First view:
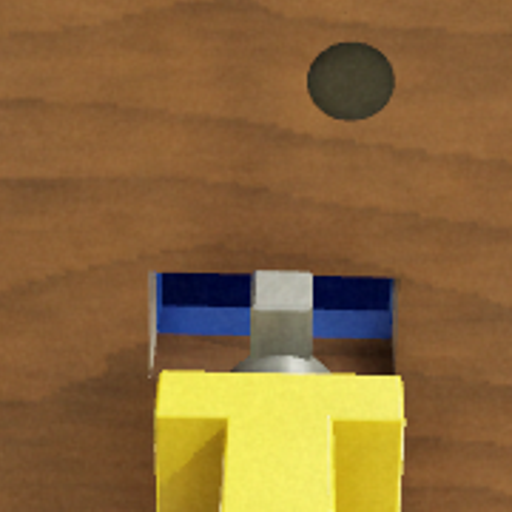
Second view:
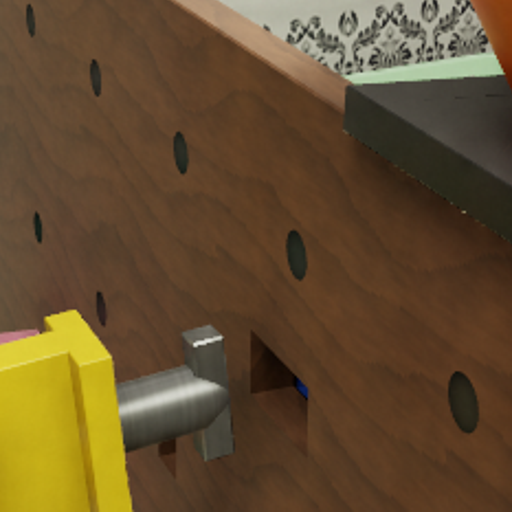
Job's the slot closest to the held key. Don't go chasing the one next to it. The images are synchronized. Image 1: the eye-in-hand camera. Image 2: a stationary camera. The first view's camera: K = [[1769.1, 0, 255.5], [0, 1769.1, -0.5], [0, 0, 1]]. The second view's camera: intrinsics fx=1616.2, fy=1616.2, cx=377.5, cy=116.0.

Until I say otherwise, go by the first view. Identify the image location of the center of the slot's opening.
(273, 328)
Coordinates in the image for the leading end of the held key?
(281, 363)
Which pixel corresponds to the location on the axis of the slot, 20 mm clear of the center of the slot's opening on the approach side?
(267, 508)
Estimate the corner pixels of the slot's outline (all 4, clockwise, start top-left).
(149, 273), (399, 278), (394, 382), (151, 376)
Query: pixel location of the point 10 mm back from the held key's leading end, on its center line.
(279, 467)
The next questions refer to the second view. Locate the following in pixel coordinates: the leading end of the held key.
(224, 388)
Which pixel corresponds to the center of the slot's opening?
(278, 391)
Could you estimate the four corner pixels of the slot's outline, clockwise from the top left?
(251, 330), (308, 389), (307, 456), (251, 393)
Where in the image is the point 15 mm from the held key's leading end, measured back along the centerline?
(104, 423)
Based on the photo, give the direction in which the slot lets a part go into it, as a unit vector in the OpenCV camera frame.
[0.90, -0.11, 0.43]
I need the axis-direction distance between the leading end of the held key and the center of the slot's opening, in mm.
7 mm
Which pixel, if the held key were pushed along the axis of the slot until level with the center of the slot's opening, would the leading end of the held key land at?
(280, 378)
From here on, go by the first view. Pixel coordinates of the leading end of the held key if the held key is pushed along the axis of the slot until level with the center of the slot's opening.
(282, 303)
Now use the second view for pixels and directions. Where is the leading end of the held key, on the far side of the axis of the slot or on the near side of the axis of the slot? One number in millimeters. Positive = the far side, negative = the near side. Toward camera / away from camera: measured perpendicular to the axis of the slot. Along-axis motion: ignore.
-2
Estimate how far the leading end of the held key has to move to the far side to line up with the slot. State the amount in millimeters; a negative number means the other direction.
+2
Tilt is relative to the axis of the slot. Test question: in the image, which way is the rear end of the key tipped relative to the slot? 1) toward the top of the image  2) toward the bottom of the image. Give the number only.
2
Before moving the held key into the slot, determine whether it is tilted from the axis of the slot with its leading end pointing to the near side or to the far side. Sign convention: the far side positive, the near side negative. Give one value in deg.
-3
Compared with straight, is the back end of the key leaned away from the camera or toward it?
Away from the camera
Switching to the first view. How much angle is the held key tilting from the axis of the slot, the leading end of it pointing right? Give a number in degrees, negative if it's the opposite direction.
0
